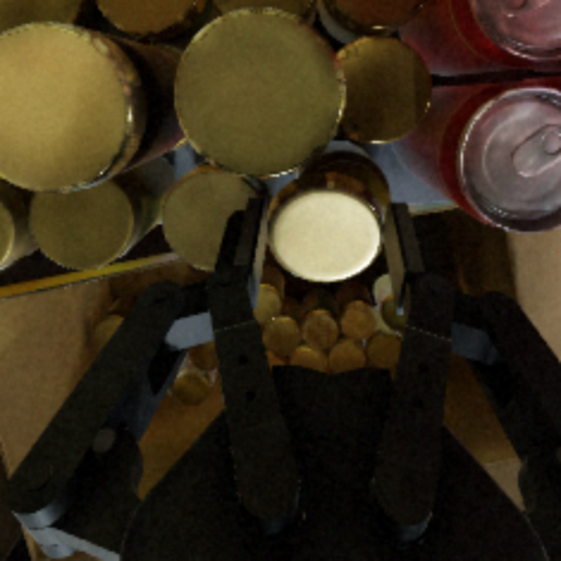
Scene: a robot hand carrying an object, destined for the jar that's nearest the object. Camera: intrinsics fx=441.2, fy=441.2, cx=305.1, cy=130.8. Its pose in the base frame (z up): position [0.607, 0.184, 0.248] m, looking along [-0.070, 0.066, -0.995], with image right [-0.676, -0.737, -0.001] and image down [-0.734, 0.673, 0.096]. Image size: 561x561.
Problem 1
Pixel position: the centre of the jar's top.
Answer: (346, 211)
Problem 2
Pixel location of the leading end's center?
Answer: (325, 222)
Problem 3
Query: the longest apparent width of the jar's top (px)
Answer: 93 px
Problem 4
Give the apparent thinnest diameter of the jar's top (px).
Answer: 88 px
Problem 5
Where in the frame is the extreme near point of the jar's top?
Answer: (335, 166)
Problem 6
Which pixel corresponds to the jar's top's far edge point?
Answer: (356, 254)
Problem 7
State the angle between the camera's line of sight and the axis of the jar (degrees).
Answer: 17°
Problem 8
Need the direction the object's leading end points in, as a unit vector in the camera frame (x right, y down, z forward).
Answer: [0.03, -0.39, 0.92]
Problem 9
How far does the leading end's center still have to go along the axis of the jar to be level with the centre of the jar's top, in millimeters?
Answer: Hard to tell at this size: roughly 3 to 26 mm. A closer look would settle it.
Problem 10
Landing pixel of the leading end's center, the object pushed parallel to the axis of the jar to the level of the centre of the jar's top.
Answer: (323, 213)
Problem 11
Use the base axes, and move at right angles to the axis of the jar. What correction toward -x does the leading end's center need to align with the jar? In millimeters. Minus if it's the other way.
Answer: 6.1
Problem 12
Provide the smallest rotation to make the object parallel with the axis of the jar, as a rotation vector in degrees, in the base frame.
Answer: [13, 12, 0]
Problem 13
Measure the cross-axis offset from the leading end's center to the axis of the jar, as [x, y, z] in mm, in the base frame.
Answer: [-6.1, -8.6, 0.0]
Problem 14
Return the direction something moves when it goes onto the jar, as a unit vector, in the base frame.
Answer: [0.00, 0.00, -1.00]
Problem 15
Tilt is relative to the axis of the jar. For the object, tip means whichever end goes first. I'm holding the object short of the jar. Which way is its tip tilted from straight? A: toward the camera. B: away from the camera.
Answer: A
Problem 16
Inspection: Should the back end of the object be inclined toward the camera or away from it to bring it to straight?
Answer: The back end should be inclined 17° toward the camera.
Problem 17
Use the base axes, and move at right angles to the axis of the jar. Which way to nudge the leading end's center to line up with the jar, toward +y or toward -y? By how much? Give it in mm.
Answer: -y, 8.6 mm
